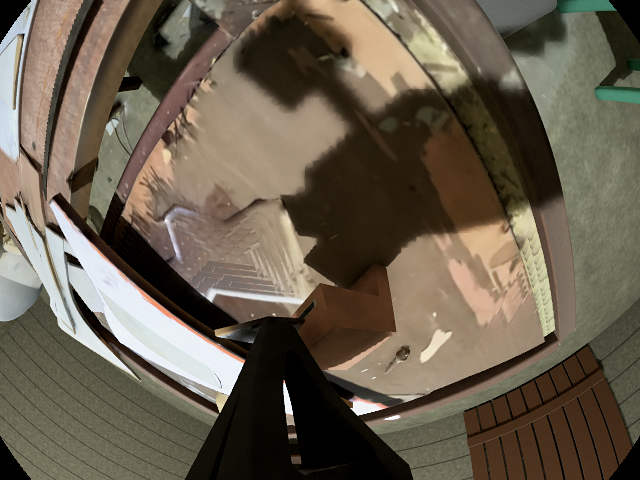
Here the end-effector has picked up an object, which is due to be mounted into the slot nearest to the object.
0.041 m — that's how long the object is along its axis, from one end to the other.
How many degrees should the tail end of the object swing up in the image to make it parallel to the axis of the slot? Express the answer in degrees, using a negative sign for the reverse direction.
10
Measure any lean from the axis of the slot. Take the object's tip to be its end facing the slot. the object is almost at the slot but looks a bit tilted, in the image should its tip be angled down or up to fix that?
its tip should be angled down.
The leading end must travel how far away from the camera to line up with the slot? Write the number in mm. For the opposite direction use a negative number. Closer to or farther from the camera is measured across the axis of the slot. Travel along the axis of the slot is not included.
4
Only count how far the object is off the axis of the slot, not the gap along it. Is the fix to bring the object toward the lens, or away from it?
Away from the lens, 4 mm.
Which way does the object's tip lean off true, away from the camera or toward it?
Away
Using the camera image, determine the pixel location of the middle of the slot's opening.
[300, 318]
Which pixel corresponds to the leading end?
[299, 329]
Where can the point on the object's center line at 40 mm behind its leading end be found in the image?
[217, 334]
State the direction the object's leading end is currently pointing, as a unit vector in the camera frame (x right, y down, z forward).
[0.77, 0.13, 0.63]
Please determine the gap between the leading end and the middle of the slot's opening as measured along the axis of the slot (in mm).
2 mm
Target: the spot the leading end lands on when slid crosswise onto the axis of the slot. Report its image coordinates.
[296, 318]
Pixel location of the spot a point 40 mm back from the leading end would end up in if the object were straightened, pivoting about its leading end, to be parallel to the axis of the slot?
[216, 315]
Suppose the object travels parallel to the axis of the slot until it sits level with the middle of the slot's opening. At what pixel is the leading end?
[303, 330]
